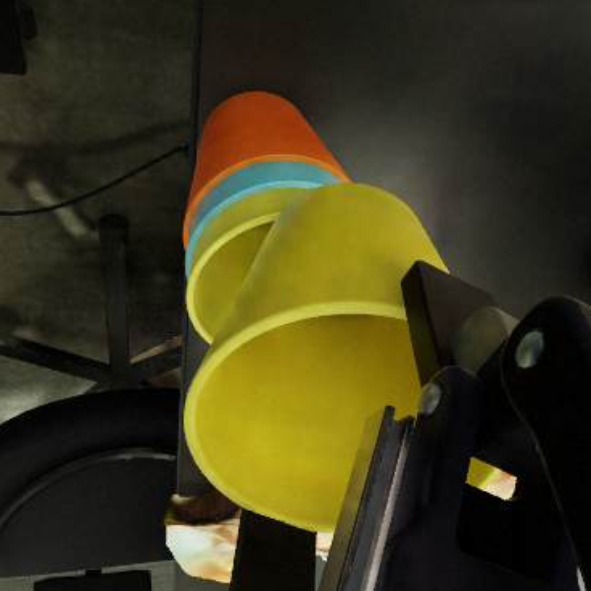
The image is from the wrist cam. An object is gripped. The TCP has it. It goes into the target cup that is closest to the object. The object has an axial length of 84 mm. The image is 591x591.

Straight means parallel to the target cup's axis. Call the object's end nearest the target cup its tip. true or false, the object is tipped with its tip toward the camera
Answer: false

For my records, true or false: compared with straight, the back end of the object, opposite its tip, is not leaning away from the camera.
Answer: True

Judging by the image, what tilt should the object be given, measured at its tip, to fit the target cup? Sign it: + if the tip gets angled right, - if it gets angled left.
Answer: -10.3°

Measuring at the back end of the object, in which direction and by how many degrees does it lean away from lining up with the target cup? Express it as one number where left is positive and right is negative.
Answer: +10.3°

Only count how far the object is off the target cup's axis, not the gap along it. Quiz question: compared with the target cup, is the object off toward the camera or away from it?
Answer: Toward it

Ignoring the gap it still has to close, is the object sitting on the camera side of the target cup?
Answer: Yes

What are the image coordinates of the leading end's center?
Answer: (346, 254)

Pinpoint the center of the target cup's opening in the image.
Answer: (291, 296)

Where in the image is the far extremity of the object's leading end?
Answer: (359, 316)

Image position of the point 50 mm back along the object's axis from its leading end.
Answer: (348, 346)

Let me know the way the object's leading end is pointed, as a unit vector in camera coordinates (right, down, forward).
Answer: [0.01, -0.59, 0.81]

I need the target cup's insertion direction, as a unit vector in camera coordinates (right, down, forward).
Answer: [-0.20, -0.69, 0.70]

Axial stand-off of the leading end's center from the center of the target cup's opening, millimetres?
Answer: 9.1 mm

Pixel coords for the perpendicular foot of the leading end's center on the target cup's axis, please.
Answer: (294, 313)

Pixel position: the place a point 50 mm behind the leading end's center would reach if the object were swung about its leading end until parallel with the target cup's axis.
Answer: (384, 361)

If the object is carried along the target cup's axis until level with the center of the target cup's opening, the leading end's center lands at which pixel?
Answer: (341, 238)

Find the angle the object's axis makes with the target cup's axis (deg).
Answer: 14.8°
